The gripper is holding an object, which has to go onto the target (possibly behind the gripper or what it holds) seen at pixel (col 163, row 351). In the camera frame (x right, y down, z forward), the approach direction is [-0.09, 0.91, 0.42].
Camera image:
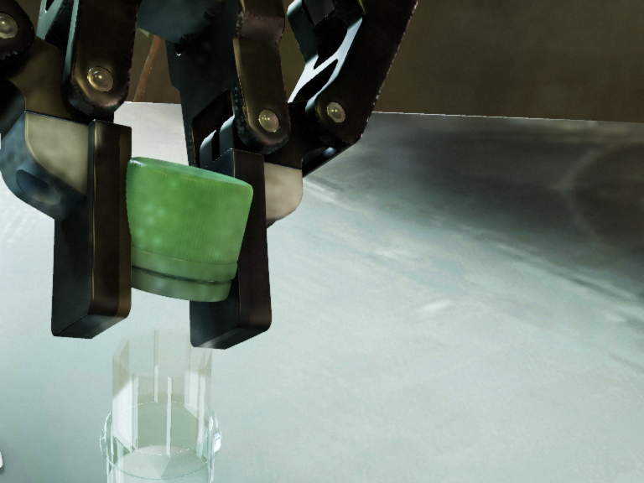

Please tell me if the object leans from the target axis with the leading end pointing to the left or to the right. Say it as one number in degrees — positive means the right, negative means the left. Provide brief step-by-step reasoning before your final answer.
Leading end at [165, 283]
20 mm back along its center line: [188, 184]
If it were straight, that would be at [167, 189]
The difference has a component of 21.8 px to the right
At about 5.31 px/mm, that's 21.8 / 5.31 = 4.1 mm
Its upper end leans asin(4.1 / 20) = 12° that way, so its leading end points to the left
=> -12
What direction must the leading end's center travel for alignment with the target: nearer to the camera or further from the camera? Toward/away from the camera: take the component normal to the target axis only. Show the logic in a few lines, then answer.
Leading end at [165, 283], target at [163, 351]
Gap along the axis ≈ 17.6 mm
Pushed straight on, it lands at [164, 359]
Its miss has a component of 8.1 px nearer to the camera
Scale that way ≈ 2.6 px/mm
Offset = 8.1 / 2.6 = 3.1 mm
=> Further
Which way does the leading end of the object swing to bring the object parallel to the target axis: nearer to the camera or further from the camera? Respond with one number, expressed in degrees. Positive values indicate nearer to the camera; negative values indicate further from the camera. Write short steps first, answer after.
If it were straight, the object would be seen about 62° from end-on
It's seen about 79° from end-on
Its upper end leans 79 - 62 = 17° further from the camera, so its leading end points nearer to the camera
=> -17
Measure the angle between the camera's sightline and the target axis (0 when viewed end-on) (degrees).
58°
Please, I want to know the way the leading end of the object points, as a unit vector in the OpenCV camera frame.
[-0.24, 0.96, 0.11]
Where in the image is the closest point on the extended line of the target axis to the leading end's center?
[164, 276]
